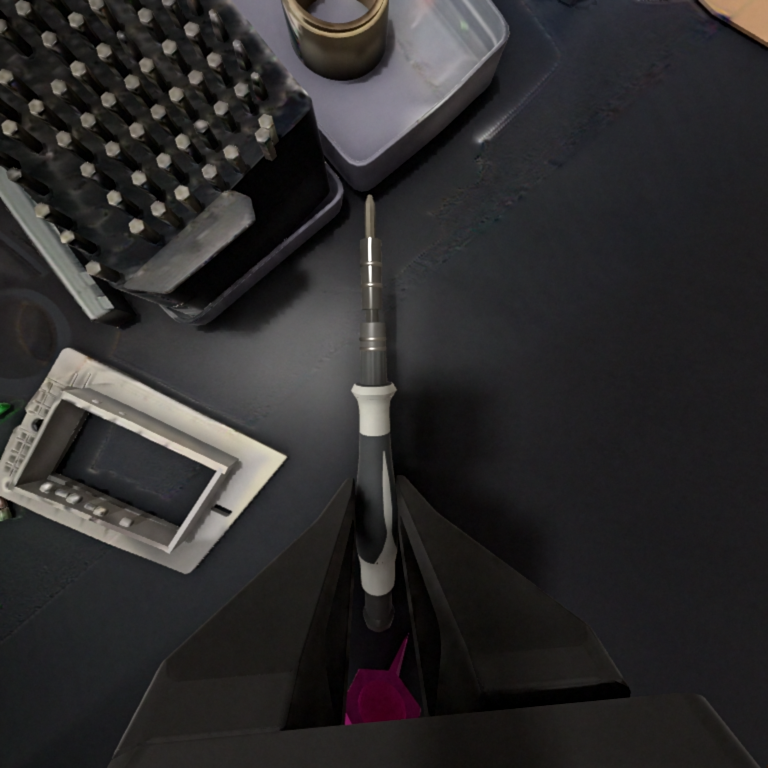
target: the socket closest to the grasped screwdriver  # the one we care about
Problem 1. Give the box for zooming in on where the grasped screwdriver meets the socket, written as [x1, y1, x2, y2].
[210, 428, 550, 768]
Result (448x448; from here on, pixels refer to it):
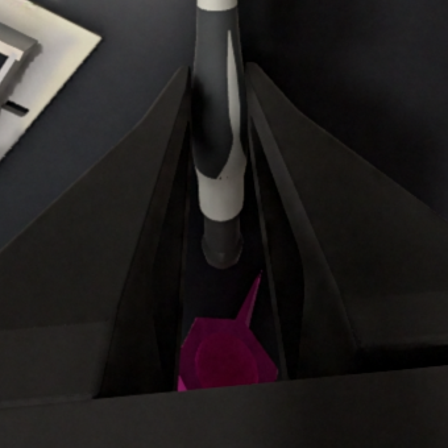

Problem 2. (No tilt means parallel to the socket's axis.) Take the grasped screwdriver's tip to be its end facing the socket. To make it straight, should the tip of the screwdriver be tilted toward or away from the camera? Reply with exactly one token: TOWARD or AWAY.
TOWARD

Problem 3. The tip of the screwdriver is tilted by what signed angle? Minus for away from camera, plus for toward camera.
-15°

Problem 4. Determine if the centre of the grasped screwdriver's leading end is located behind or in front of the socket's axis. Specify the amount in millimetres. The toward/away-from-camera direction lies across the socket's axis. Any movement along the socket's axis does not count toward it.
Behind, 20.2 mm

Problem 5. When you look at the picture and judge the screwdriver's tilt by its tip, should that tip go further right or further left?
The tip should go further left.

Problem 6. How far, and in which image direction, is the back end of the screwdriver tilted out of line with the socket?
11° to the left

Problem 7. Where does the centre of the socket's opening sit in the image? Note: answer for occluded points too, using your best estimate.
[226, 366]

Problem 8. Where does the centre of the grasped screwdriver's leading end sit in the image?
[222, 249]

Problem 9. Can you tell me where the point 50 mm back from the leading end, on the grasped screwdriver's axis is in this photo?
[219, 111]

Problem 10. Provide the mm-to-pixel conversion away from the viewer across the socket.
4.0

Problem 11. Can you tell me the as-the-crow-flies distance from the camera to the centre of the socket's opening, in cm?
15.0 cm

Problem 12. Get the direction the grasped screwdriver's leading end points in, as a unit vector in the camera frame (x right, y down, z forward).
[0.02, 0.98, 0.19]

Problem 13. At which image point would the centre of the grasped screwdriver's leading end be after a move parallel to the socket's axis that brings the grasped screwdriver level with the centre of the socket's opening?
[213, 288]
